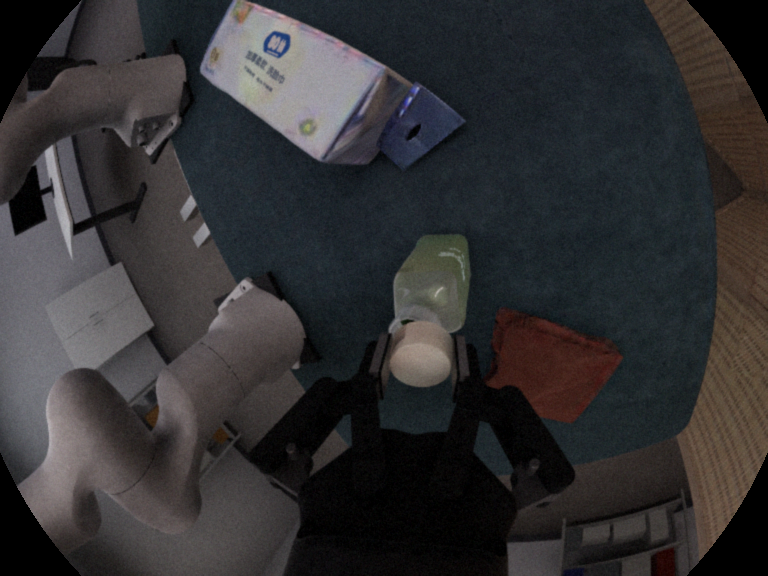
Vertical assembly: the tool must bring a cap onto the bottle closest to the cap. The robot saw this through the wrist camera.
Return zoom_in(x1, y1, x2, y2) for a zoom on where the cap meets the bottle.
zoom_in(350, 310, 480, 440)
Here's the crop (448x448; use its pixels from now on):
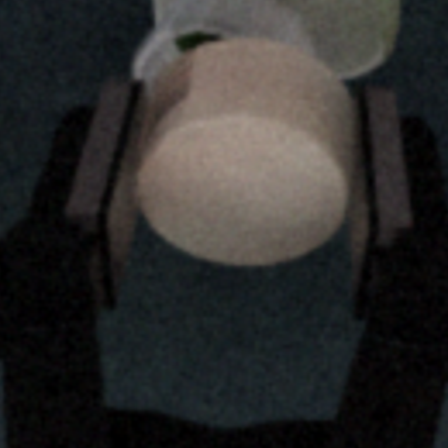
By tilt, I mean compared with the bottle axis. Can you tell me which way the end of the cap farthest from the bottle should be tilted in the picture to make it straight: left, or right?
Left
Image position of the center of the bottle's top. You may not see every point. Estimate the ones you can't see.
(214, 99)
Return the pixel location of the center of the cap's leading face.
(249, 120)
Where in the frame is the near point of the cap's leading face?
(286, 43)
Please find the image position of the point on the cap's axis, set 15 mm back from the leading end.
(243, 178)
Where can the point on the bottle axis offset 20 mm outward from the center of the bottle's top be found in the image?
(181, 165)
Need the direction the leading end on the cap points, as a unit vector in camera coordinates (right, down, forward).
[0.17, -0.51, 0.84]
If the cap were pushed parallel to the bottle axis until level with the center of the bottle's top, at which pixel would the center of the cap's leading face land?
(255, 108)
